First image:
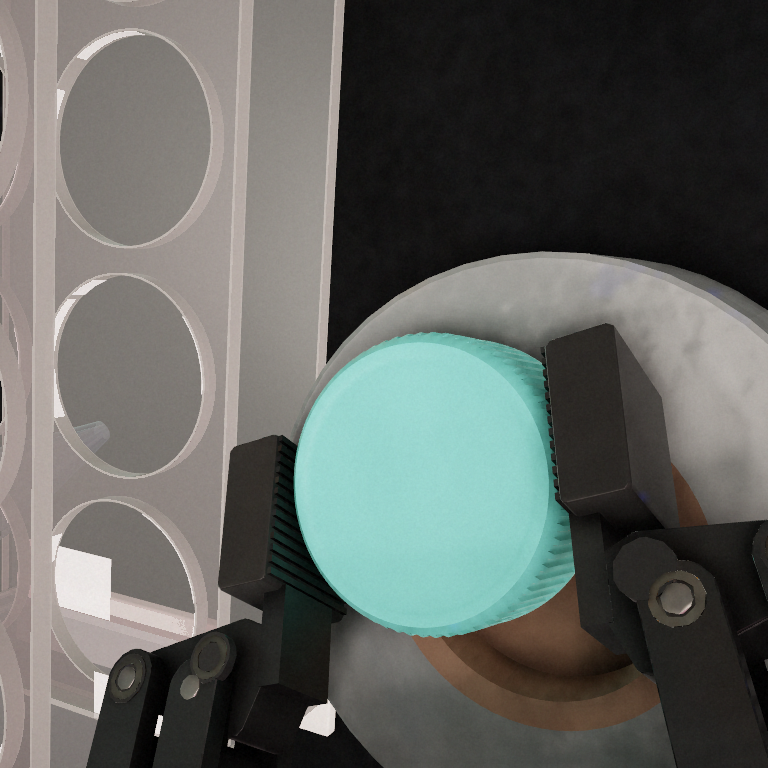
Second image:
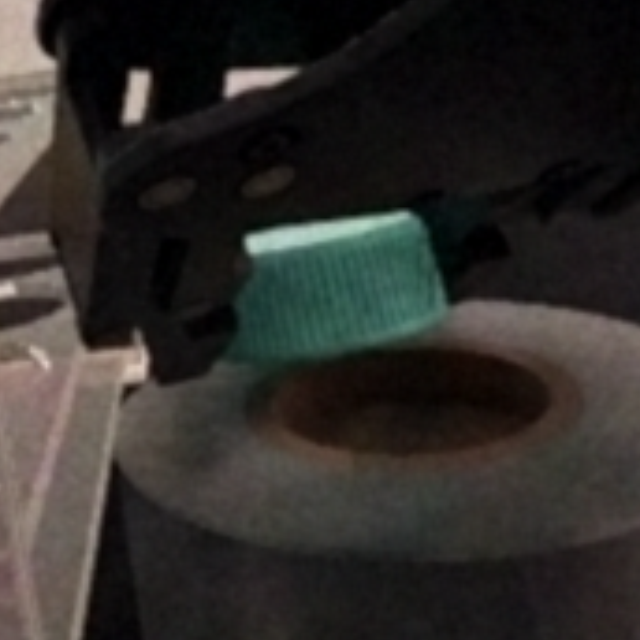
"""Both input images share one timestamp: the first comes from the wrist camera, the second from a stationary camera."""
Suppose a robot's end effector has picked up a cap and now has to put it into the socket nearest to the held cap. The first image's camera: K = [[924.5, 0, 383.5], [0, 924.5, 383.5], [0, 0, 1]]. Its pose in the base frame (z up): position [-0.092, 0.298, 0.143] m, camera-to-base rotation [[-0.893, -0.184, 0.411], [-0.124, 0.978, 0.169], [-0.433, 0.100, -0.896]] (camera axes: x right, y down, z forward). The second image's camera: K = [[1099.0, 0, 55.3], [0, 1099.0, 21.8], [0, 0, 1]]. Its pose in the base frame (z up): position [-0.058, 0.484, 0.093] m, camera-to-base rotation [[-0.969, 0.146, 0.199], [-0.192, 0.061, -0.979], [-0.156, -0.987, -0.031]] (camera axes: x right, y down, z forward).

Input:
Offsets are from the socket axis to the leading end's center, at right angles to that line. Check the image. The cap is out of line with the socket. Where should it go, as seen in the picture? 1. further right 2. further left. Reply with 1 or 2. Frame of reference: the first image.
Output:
1

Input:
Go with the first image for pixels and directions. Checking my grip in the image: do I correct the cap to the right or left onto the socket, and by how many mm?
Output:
Right, 8 mm

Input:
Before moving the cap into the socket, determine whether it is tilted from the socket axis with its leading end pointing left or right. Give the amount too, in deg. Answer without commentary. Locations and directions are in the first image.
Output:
Right, 3.5 degrees

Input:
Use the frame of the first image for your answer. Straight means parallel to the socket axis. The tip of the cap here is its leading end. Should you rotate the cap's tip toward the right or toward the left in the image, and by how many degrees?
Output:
Toward the left, 3.5°

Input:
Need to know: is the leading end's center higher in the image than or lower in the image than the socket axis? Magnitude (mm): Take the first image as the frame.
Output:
Higher, 11 mm

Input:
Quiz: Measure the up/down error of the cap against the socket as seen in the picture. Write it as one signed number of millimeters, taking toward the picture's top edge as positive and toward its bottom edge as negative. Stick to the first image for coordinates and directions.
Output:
+11 mm

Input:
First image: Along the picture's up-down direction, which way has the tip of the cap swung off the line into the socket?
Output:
Downward
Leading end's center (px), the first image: (464, 480)
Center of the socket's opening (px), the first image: (538, 565)
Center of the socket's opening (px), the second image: (406, 395)
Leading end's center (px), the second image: (324, 331)
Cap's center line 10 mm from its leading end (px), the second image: (307, 260)
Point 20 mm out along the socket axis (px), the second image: (383, 244)
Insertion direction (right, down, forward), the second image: [0.16, 0.99, 0.03]
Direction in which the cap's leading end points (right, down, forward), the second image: [0.20, 0.97, -0.14]
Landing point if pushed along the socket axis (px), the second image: (330, 372)
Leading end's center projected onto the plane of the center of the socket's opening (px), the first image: (480, 471)

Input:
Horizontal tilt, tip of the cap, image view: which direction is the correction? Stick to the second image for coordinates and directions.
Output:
Left
